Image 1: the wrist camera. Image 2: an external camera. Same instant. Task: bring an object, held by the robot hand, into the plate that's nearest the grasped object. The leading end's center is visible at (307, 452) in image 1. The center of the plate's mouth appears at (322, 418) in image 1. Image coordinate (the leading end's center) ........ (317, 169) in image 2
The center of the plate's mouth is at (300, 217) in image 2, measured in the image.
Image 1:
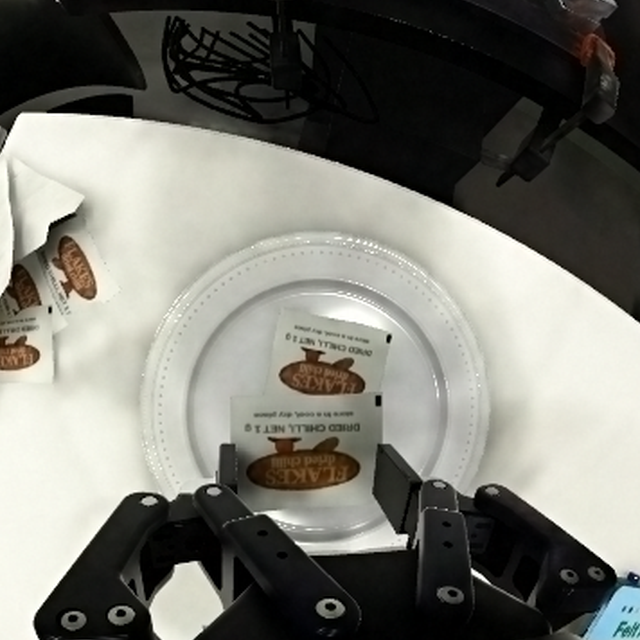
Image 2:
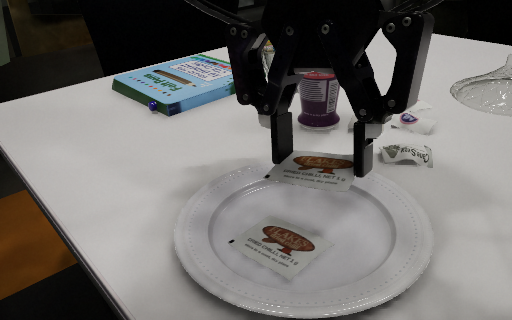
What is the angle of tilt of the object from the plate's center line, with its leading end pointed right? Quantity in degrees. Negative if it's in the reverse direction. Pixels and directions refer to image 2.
8

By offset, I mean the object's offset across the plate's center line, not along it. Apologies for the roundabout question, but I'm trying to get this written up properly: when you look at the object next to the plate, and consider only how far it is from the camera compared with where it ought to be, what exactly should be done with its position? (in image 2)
Move it closer to the camera

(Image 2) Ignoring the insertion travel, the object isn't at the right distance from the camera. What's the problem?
It's too far from the camera.

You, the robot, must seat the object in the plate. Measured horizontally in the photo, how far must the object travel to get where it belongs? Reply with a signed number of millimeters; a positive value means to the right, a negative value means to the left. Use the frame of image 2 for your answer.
-12.4 mm

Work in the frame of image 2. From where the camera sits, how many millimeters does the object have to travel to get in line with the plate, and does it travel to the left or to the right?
12.4 mm, to the left
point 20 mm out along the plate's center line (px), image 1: (326, 425)
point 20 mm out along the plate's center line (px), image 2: (299, 195)
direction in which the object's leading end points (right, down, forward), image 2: [0.19, 0.86, 0.46]
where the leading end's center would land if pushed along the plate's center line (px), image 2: (316, 215)
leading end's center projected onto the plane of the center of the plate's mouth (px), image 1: (302, 433)

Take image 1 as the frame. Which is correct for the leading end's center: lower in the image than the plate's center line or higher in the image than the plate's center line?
lower

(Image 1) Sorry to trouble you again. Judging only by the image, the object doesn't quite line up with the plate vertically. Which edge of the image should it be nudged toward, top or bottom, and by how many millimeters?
Top, 7.7 mm
